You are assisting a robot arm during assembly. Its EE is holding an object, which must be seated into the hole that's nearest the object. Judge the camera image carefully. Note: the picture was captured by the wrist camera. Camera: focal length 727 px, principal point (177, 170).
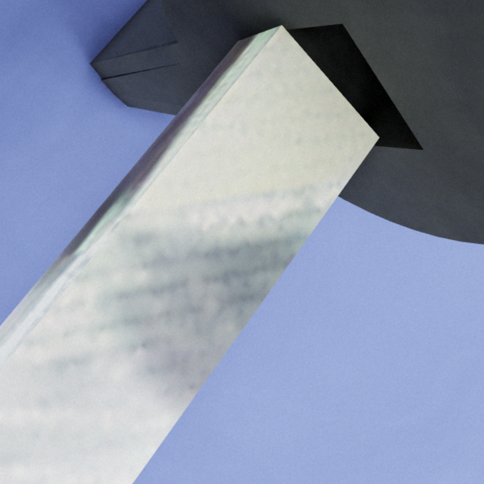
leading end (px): (307, 88)
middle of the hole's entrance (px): (348, 90)
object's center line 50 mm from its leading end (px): (87, 370)
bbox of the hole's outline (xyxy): [272, 23, 424, 150]
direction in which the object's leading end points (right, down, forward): [0.61, -0.74, 0.28]
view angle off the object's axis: 63°

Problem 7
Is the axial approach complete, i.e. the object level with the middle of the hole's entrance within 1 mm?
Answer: yes
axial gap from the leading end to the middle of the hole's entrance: 0.4 mm
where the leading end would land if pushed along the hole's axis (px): (309, 86)

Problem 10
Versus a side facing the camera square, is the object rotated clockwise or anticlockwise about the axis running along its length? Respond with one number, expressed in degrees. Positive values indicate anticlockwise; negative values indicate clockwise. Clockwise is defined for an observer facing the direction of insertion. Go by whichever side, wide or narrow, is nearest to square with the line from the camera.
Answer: -23

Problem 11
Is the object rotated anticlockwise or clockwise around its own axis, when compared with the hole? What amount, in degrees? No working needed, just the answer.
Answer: anticlockwise, 10°

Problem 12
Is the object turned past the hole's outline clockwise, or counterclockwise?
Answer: counterclockwise

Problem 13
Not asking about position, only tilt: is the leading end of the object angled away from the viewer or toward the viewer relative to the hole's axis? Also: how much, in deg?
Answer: toward, 1°

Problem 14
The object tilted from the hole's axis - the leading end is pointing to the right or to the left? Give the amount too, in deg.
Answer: 0°

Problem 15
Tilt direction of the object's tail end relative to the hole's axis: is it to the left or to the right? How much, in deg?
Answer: 0°

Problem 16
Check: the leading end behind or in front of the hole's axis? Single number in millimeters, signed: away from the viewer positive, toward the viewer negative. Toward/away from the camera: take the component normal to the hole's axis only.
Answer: 5.5

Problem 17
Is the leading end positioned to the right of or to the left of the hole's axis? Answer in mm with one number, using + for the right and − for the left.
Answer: -4.7

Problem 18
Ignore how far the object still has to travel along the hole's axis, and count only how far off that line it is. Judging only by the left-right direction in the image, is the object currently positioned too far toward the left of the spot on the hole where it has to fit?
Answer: Yes
